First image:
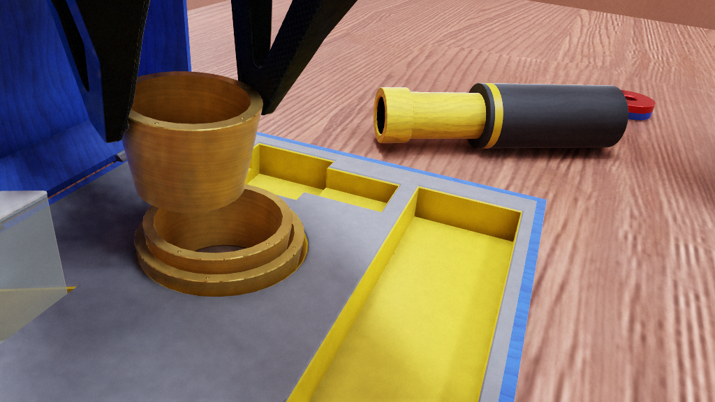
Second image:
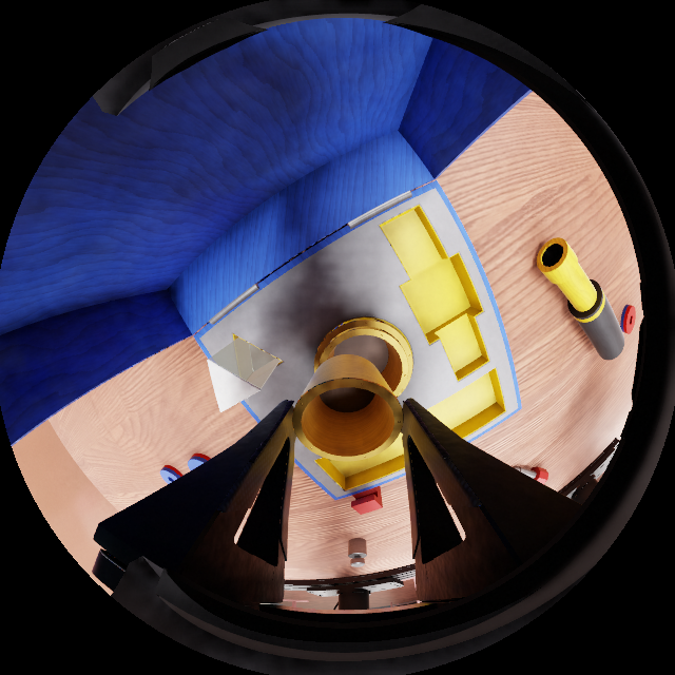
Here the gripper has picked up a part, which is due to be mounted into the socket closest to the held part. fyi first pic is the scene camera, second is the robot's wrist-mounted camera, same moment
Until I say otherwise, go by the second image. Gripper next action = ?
Tilt the part's back end 4 degrees towards the camera, pivoting on its leading end. Shift the part 9.2 mm right. Then slide it straight in.
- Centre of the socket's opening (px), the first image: (219, 216)
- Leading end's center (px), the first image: (191, 184)
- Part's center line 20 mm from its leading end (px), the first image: (190, 128)
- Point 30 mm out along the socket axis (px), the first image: (216, 137)
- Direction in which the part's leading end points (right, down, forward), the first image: [-0.13, 0.84, 0.53]
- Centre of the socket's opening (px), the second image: (363, 372)
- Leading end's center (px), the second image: (347, 385)
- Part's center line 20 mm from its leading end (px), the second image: (347, 410)
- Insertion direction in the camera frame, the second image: [0.04, -0.29, 0.96]
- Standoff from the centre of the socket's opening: 15.1 mm
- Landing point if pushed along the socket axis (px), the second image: (347, 372)
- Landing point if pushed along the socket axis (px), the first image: (193, 223)

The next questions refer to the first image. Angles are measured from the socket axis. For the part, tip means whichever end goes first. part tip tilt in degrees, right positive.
-2

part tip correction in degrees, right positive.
2
